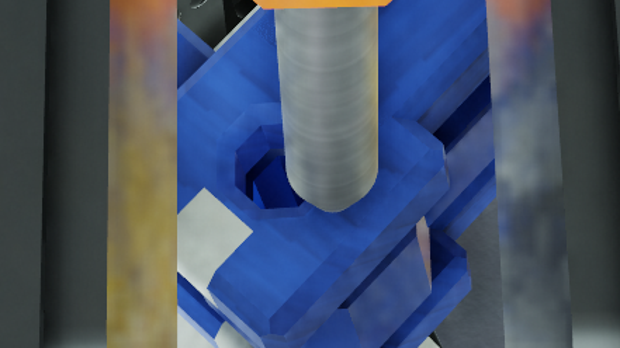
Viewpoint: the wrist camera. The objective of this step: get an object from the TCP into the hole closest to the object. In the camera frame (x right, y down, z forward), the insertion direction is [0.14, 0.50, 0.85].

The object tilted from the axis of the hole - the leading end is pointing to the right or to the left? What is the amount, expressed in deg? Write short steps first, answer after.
Leading end at [333, 193]
20 mm back along its center line: [327, 42]
If it were straight, that would be at [292, 71]
The difference has a component of 43.4 px to the right
At about 16.96 px/mm, that's 43.4 / 16.96 = 2.6 mm
Its tail end leans asin(2.6 / 20) = 7° that way, so its leading end points to the left
Answer: 7° left
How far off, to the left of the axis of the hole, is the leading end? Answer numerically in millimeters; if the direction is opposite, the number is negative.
-2.9
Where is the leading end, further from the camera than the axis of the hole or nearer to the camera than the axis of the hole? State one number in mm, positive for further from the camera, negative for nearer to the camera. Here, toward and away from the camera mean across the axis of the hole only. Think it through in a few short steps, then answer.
Leading end at [333, 193], hole at [276, 159]
Gap along the axis ≈ 8.2 mm
Pushed straight in, it lands at [347, 235]
Its miss has a component of 95.5 px nearer to the camera
Scale that way ≈ 13.2 px/mm
Offset = 95.5 / 13.2 = 7.2 mm
Answer: -7.2
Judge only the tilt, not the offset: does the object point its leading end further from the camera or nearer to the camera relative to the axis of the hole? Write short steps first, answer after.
Leading end at [333, 193]
20 mm back along its center line: [327, 42]
If it were straight, that would be at [292, 71]
The difference has a component of 16.9 px further from the camera
At about 15.35 px/mm, that's 16.9 / 15.35 = 1.1 mm
Its tail end leans asin(1.1 / 20) = 3° that way, so its leading end points nearer to the camera
Answer: nearer
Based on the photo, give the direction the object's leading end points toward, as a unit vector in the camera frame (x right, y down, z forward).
[0.04, 0.58, 0.81]
